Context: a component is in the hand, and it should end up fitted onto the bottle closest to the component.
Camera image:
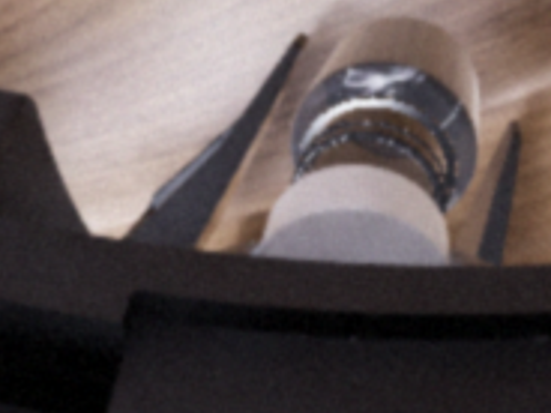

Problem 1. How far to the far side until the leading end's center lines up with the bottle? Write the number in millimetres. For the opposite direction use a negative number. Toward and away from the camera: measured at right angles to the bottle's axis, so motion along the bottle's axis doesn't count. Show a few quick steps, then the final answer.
Leading end at [356, 243], bottle at [366, 203]
Gap along the axis ≈ 7.4 mm
Pushed straight on, it lands at [361, 226]
Its miss has a component of 23.9 px to the far side
Scale that way ≈ 3.97 px/mm
Offset = 23.9 / 3.97 = 6.0 mm
So: -6.0
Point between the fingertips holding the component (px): [347, 264]
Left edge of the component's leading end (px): [268, 220]
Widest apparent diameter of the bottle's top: 157 px
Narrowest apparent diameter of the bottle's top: 132 px
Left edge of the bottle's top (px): [290, 180]
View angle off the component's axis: 31 degrees
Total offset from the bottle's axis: 6.0 mm
